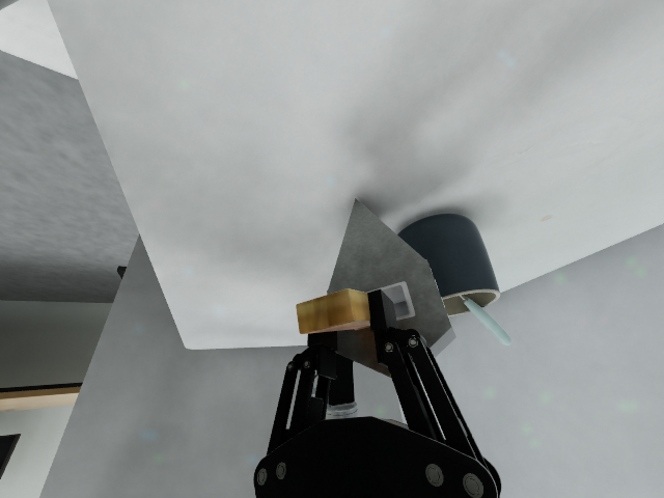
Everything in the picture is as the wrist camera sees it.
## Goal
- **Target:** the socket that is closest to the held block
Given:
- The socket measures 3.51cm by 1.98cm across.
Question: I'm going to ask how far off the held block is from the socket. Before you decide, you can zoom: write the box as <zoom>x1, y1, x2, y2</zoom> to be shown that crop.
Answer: <zoom>280, 240, 410, 370</zoom>
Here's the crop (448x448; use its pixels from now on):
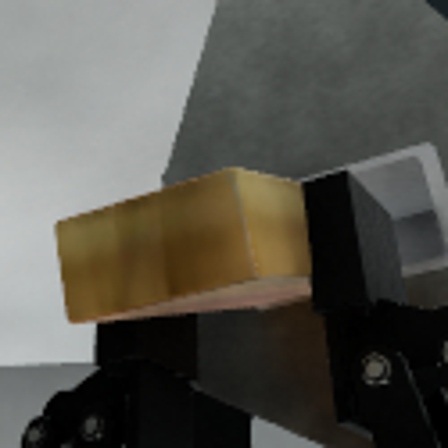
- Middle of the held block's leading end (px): (311, 253)
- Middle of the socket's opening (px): (343, 226)
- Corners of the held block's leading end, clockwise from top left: (235, 234), (374, 196), (396, 273), (250, 307)
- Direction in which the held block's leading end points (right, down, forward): [0.49, 0.24, 0.84]
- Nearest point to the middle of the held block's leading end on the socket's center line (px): (337, 222)
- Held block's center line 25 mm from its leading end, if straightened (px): (260, 220)
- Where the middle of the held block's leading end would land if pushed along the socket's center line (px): (317, 257)
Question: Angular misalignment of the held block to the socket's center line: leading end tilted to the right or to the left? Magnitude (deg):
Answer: 2.6 deg right
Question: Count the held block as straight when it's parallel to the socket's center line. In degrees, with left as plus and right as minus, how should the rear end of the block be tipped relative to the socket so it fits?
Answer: -2.6°
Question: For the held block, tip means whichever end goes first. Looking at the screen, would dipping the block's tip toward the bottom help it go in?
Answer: Yes
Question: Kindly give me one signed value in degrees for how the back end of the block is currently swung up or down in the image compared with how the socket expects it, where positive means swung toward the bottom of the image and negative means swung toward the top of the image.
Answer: +11.2°
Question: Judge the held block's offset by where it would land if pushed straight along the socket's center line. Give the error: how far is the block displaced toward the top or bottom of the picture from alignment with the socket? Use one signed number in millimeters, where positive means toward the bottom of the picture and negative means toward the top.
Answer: +5.2 mm
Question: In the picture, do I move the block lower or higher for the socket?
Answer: Move it higher in the picture.
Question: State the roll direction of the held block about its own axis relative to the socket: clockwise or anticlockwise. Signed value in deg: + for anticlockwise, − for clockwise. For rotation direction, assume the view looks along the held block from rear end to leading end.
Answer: -0.9
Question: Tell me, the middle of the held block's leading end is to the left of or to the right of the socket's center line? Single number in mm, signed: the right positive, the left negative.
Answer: -5.7
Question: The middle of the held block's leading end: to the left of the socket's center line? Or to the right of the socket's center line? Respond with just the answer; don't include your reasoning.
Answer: Left
